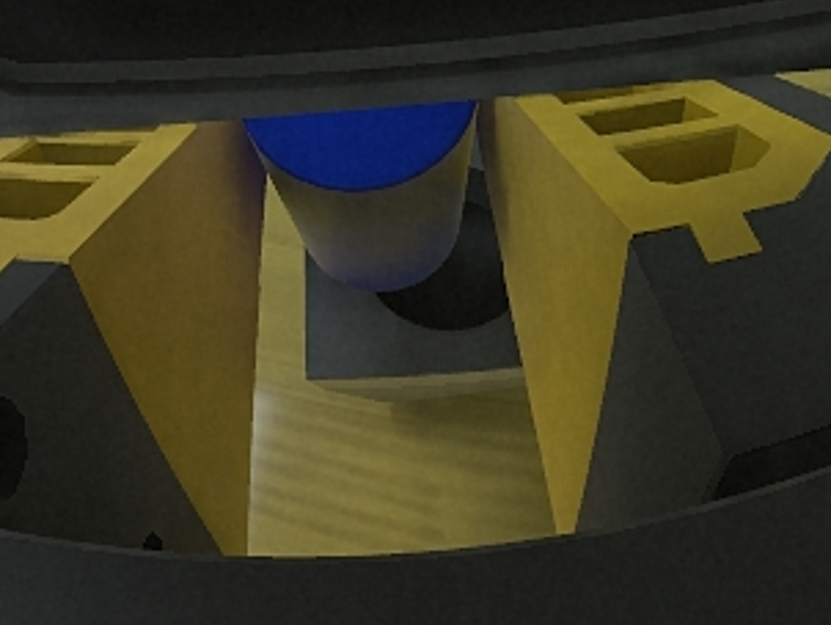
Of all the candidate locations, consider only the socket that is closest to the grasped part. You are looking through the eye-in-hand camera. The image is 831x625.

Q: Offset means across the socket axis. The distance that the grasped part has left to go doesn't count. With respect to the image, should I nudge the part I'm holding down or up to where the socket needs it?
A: down
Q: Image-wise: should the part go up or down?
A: Down
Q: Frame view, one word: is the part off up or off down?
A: up
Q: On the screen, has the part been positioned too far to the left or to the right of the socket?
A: It has been positioned too far to the left.
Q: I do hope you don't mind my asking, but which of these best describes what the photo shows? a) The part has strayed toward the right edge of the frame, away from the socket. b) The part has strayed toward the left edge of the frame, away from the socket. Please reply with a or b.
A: b
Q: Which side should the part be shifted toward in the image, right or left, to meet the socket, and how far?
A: Right, 12.2 mm
